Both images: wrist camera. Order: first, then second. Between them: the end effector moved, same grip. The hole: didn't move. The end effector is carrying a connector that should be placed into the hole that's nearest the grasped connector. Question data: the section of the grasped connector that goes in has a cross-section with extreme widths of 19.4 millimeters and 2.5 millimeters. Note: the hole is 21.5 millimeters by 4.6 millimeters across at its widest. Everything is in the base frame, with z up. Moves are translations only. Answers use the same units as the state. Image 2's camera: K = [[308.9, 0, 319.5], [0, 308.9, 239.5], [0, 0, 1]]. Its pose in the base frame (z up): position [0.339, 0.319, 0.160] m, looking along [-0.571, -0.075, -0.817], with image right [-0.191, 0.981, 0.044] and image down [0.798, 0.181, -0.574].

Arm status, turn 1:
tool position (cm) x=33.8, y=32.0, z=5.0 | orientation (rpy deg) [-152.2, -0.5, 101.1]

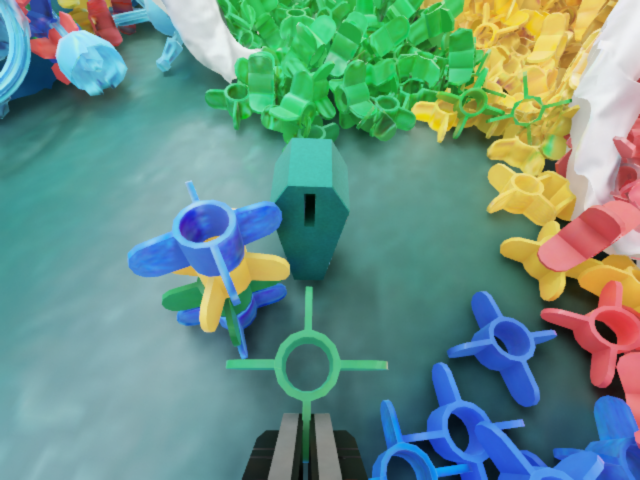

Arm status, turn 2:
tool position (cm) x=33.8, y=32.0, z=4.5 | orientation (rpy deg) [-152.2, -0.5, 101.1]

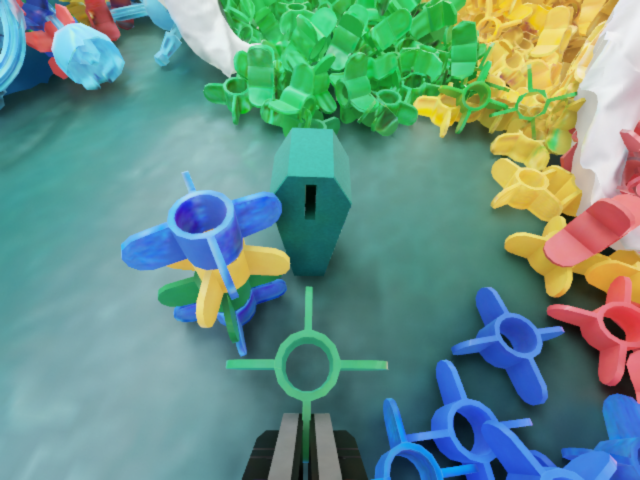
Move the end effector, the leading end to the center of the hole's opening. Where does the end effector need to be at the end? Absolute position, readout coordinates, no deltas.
x=30.7, y=31.3, z=5.9
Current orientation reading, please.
[-152.2, -0.5, 101.1]
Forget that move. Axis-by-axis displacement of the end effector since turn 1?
x=0.0, y=0.0, z=-0.5
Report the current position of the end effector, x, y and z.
x=33.8, y=32.0, z=4.5
